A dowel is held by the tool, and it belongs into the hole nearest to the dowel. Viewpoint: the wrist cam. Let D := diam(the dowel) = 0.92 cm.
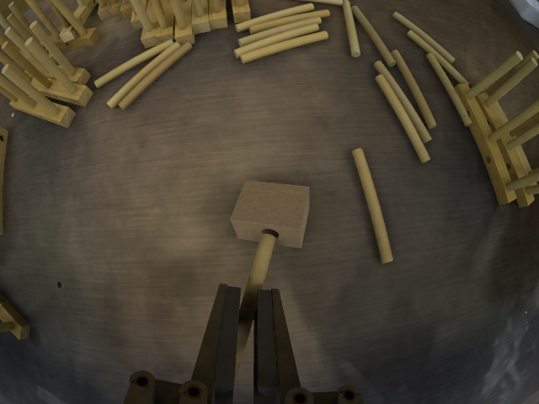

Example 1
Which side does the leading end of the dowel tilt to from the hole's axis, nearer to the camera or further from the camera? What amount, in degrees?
nearer, 8 degrees
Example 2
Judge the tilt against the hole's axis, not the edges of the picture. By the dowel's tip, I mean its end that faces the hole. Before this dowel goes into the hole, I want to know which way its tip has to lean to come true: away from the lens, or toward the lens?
Away from the lens
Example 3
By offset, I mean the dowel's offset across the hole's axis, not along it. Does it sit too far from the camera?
Yes.
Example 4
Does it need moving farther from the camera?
No.
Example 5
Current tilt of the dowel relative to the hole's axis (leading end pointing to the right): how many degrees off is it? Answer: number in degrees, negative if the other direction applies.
0
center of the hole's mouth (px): [270, 233]
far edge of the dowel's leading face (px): [268, 238]
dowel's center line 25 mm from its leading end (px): [258, 273]
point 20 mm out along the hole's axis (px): [262, 261]
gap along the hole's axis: 0.8 mm
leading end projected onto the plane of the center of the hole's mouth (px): [269, 235]
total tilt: 8 degrees
